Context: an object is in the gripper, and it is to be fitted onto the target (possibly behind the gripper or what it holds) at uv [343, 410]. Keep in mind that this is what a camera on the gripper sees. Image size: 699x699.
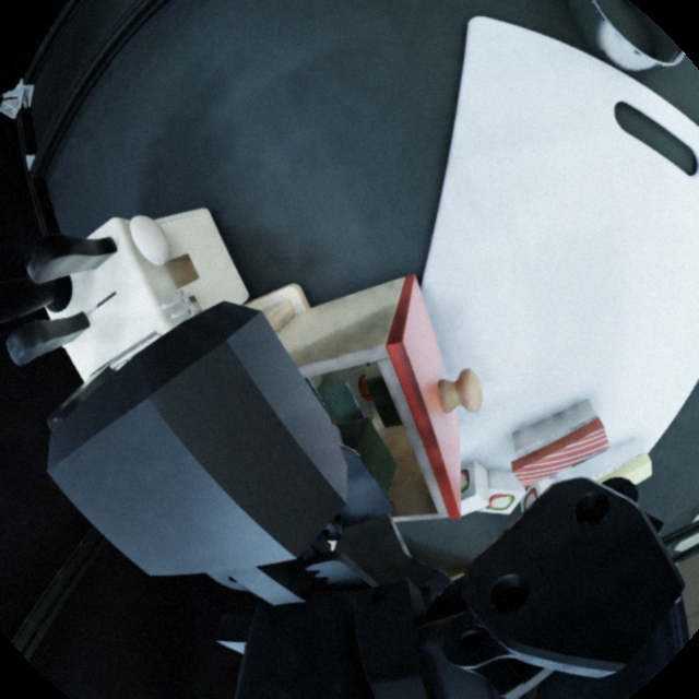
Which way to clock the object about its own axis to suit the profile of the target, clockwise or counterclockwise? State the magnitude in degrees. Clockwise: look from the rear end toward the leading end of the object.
clockwise, 5°
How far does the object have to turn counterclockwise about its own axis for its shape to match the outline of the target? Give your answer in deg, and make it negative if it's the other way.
-5
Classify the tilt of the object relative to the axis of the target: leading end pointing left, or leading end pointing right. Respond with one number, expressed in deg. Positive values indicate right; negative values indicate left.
+5
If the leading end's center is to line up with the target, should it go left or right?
left
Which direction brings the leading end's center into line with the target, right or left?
left
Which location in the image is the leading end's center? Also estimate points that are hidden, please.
[355, 446]
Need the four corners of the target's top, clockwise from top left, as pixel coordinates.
[315, 390], [346, 382], [370, 429], [340, 433]
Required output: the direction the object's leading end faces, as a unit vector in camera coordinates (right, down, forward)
[0.33, -0.48, 0.81]
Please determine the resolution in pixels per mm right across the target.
1.6
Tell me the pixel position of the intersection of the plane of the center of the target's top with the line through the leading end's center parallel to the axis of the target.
[365, 416]
